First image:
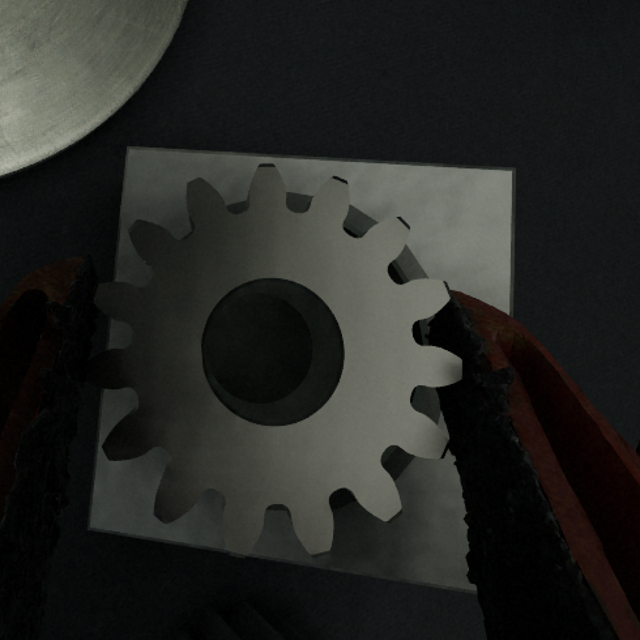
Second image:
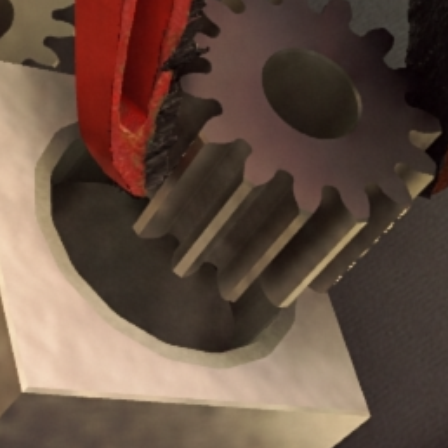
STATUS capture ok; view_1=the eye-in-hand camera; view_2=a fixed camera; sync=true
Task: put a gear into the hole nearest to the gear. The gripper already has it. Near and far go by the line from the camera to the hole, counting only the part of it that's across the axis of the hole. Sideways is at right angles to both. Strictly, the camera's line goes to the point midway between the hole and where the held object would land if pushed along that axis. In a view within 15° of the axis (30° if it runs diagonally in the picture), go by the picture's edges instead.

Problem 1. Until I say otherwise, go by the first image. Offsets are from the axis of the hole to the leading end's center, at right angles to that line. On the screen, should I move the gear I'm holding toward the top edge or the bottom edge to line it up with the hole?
bottom
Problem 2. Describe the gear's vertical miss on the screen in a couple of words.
Too far up
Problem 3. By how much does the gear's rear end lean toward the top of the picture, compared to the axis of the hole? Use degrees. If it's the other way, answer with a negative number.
4
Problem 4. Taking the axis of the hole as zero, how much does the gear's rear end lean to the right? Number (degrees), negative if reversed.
10
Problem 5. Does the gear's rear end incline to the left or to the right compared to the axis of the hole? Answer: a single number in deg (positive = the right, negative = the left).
10
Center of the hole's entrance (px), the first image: (289, 346)
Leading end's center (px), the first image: (259, 347)
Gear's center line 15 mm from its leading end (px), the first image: (266, 348)
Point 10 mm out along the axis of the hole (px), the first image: (283, 352)
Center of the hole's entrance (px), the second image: (170, 235)
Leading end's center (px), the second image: (237, 188)
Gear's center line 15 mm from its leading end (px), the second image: (280, 133)
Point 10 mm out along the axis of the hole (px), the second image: (203, 199)
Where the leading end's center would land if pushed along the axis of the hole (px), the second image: (187, 241)
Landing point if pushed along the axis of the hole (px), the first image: (269, 339)
